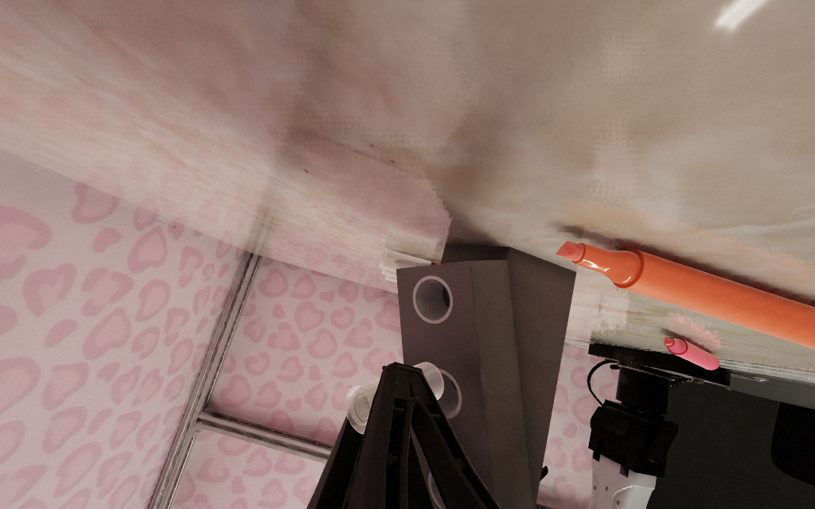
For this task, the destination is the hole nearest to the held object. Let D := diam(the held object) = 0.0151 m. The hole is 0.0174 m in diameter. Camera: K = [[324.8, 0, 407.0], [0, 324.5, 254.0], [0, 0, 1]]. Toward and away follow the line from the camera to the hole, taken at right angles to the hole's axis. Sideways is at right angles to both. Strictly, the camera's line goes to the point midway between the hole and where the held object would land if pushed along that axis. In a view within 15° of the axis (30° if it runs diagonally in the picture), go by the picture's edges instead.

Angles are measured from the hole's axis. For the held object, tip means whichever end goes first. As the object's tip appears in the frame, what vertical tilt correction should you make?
Tip tilted up
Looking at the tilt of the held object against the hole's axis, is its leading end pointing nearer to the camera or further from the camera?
Nearer
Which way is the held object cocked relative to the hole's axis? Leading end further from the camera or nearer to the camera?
Nearer
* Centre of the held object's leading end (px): x=428, y=381
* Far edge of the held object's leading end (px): x=417, y=388
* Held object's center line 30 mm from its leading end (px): x=373, y=403
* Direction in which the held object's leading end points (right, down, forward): [0.67, 0.04, 0.74]
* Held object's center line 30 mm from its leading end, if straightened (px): x=377, y=408
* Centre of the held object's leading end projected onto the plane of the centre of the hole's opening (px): x=437, y=376
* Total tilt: 4°
